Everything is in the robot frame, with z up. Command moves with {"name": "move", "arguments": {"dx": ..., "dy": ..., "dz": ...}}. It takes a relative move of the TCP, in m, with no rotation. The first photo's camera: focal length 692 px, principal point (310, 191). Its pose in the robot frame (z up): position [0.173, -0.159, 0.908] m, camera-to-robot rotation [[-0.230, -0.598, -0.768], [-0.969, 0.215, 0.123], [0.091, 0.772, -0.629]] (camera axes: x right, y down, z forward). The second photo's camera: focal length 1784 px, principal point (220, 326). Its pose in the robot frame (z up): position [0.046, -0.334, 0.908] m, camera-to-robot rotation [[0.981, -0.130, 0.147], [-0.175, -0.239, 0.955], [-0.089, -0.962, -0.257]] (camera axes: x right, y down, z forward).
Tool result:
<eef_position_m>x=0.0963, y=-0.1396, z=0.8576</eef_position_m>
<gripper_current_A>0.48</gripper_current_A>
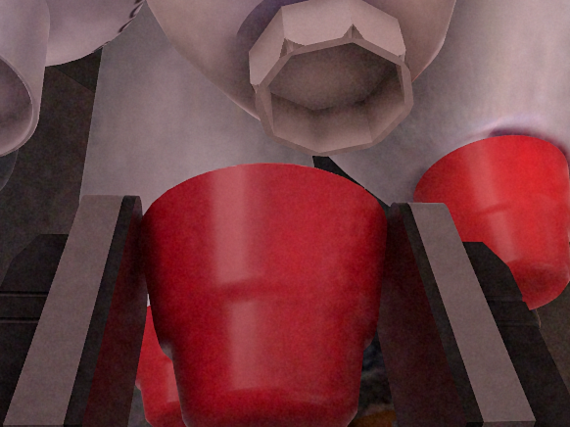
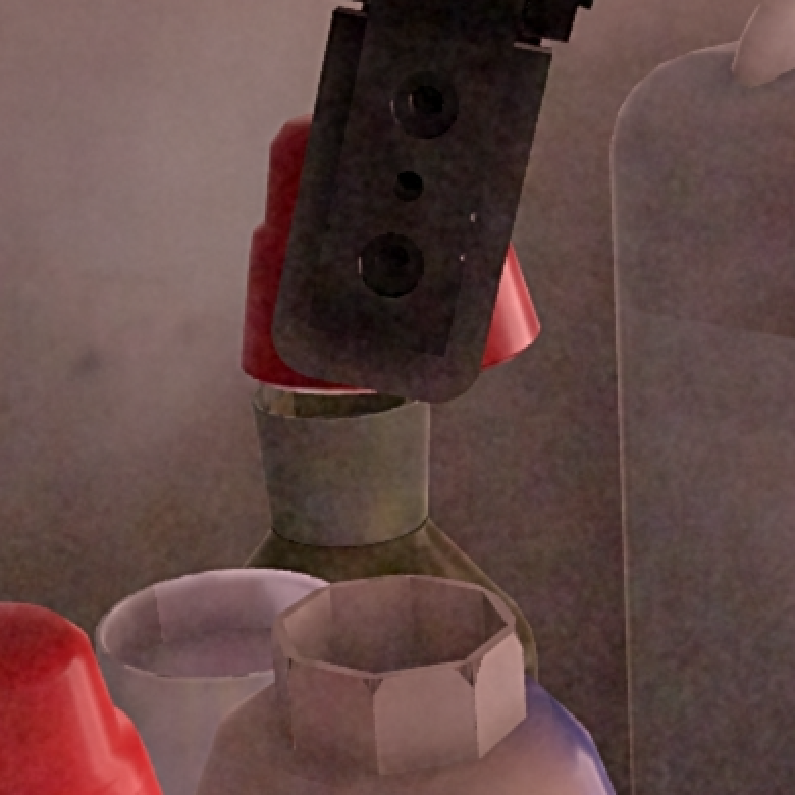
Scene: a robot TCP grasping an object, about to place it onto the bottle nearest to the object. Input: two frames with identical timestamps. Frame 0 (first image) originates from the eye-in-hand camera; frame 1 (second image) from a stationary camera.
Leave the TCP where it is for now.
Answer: {"name": "move", "arguments": {"dx": 0.0000, "dy": 0.0000, "dz": 0.0000}}

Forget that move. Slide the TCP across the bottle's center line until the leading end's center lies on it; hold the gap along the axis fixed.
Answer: {"name": "move", "arguments": {"dx": -0.0049, "dy": -0.0126, "dz": 0.0000}}
